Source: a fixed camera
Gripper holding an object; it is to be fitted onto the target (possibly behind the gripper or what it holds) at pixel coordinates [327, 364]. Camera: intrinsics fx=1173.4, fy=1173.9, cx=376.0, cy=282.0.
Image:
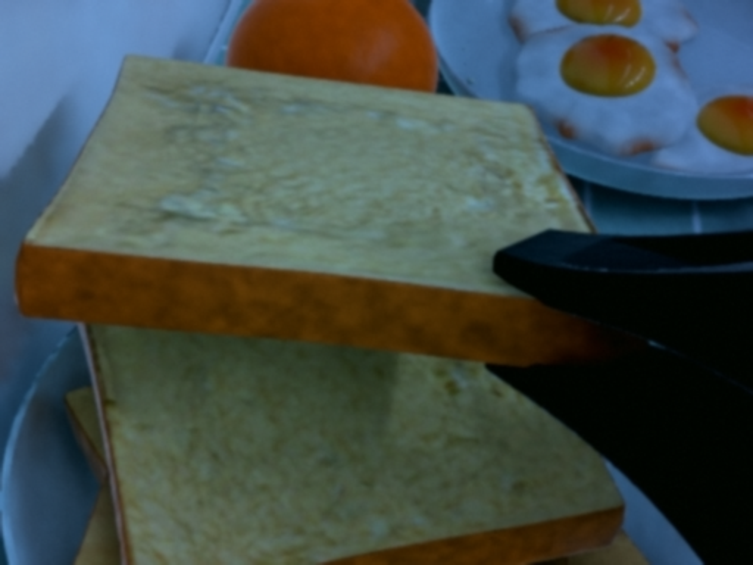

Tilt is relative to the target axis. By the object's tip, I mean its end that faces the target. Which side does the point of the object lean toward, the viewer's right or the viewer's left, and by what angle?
The viewer's left, 4°
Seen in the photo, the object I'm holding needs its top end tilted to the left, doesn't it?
Yes
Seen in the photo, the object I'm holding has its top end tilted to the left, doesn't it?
No
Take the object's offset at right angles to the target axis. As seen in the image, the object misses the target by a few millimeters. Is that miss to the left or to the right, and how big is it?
To the left, 1.9 mm
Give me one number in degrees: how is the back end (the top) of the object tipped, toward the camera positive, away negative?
-14°
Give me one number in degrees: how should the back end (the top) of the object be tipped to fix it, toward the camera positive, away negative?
+14°
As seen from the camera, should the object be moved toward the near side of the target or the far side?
near
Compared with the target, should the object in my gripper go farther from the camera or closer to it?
It should go closer to the camera.
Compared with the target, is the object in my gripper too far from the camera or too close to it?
It's too far from the camera.
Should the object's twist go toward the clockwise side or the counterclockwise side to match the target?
counterclockwise
